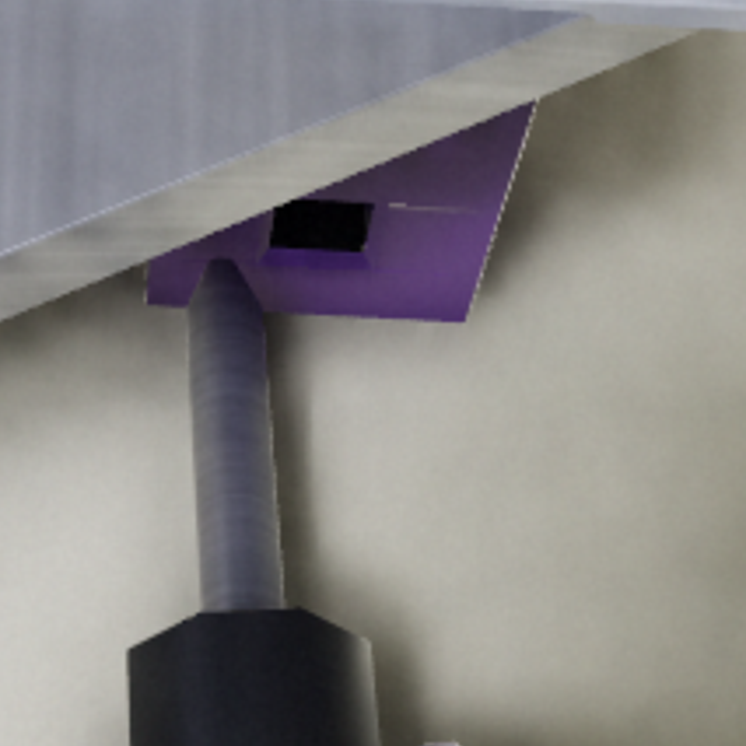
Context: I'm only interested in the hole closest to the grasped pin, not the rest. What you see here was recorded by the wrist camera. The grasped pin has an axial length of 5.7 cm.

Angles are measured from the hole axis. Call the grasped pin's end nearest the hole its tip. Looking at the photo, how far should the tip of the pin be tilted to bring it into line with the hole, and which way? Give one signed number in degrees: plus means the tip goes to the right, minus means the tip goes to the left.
6°
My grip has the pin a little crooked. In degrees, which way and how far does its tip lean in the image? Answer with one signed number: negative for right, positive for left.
6°
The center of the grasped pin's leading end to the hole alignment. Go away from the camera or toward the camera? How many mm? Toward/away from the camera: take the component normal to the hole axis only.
1.8 mm toward
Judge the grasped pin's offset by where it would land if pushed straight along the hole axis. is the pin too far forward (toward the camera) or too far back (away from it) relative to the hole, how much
too far back, 1.8 mm
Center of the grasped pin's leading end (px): [220, 263]
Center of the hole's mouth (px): [320, 232]
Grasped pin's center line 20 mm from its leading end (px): [237, 529]
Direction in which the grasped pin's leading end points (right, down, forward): [-0.03, -0.90, 0.44]
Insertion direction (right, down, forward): [0.06, -0.94, 0.34]
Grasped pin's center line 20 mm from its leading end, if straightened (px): [205, 545]
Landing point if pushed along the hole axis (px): [221, 245]
